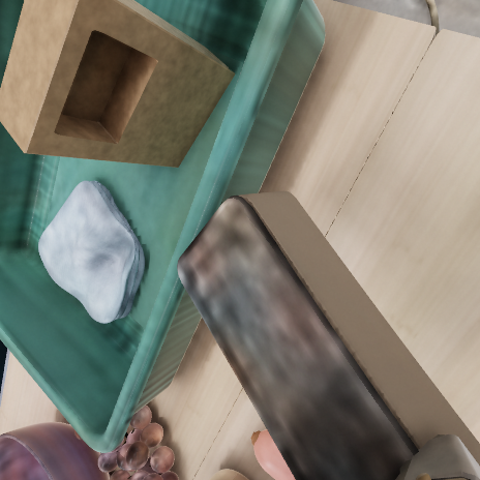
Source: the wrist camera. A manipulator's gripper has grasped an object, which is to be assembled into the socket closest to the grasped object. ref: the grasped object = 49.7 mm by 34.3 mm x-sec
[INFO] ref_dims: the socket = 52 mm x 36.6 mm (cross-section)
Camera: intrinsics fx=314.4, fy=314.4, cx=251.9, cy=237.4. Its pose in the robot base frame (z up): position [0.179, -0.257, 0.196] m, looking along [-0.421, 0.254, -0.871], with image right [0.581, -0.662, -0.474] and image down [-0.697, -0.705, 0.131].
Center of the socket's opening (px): (107, 96)
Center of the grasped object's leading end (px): (227, 224)
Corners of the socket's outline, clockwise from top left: (93, 28), (158, 60), (117, 143), (53, 134)
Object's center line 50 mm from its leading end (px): (295, 328)
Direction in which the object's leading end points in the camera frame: [-0.54, -0.80, 0.27]
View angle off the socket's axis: 42°
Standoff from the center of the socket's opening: 92 mm
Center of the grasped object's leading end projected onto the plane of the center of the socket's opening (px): (108, 96)
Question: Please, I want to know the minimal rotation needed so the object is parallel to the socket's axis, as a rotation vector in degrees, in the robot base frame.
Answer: [5, 0, 7]
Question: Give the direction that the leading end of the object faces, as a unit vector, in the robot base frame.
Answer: [0.13, 0.99, -0.09]
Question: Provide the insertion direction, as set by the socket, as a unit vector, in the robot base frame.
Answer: [0.00, 1.00, 0.00]
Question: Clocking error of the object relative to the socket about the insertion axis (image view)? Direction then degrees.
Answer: CCW 9 deg
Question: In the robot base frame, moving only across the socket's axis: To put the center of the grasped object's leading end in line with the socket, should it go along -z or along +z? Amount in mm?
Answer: +z, 1 mm
